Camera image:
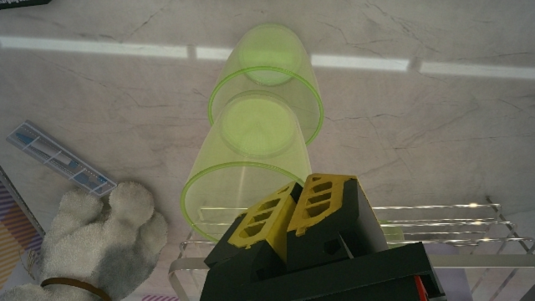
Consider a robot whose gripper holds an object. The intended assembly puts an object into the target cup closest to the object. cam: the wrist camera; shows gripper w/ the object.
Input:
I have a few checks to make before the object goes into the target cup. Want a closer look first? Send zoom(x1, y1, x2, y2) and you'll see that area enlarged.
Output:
zoom(190, 0, 420, 230)
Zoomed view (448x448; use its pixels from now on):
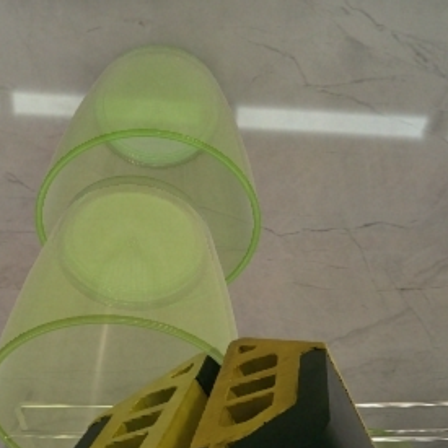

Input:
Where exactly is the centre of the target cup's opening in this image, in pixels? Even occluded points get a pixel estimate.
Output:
[147, 230]

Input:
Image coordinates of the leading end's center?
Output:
[134, 237]

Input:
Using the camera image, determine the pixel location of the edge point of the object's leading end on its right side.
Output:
[208, 244]

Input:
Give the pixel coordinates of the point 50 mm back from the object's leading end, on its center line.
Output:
[123, 338]

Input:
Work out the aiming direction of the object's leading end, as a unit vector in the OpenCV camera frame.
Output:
[0.05, -0.67, 0.74]

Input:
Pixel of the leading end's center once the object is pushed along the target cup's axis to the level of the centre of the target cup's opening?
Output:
[136, 222]

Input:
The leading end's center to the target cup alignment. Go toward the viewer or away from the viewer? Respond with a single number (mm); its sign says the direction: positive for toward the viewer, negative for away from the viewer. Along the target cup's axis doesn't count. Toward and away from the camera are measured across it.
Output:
-3.3

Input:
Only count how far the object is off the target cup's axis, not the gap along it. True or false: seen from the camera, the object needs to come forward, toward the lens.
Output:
False

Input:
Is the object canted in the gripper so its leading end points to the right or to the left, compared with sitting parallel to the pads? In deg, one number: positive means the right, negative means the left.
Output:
1

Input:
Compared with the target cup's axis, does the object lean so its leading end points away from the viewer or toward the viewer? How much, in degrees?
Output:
away, 2 degrees
